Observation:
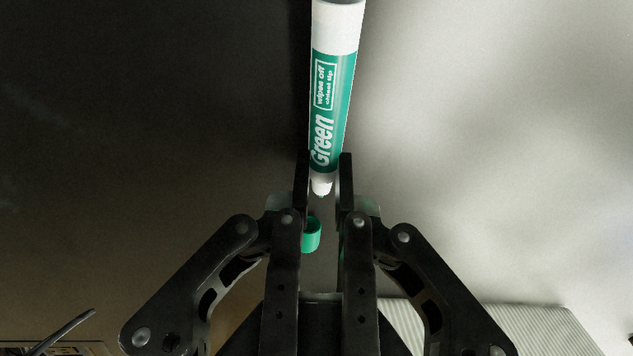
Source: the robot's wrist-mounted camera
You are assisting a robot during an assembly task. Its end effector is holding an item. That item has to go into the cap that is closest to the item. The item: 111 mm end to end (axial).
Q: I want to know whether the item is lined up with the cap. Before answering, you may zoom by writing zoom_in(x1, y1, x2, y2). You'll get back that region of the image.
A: zoom_in(250, 120, 390, 260)
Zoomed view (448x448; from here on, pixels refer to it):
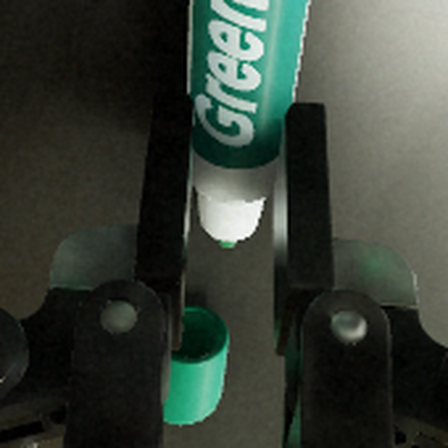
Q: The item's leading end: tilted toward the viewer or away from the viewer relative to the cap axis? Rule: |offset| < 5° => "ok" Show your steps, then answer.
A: If it were straight, the item would be seen about 42° from end-on
It's seen about 39° from end-on
Its rear end leans 42 - 39 = 3° toward the viewer, so its leading end points away from the viewer
So: ok
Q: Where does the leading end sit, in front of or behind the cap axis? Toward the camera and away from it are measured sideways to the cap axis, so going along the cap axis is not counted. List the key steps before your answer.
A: Leading end at (226, 242), cap at (190, 333)
Gap along the axis ≈ 26.7 mm
Pushed straight in, it lands at (217, 324)
Its miss has a component of 11.6 px away from the viewer
Scale that way ≈ 3.75 px/mm
Offset = 11.6 / 3.75 = 3.1 mm
So: Behind
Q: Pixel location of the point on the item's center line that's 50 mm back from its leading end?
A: (244, 44)
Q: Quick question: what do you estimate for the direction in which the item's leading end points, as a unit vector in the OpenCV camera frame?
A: [-0.05, 0.67, 0.74]
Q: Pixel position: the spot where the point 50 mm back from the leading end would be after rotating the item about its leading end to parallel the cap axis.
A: (249, 32)
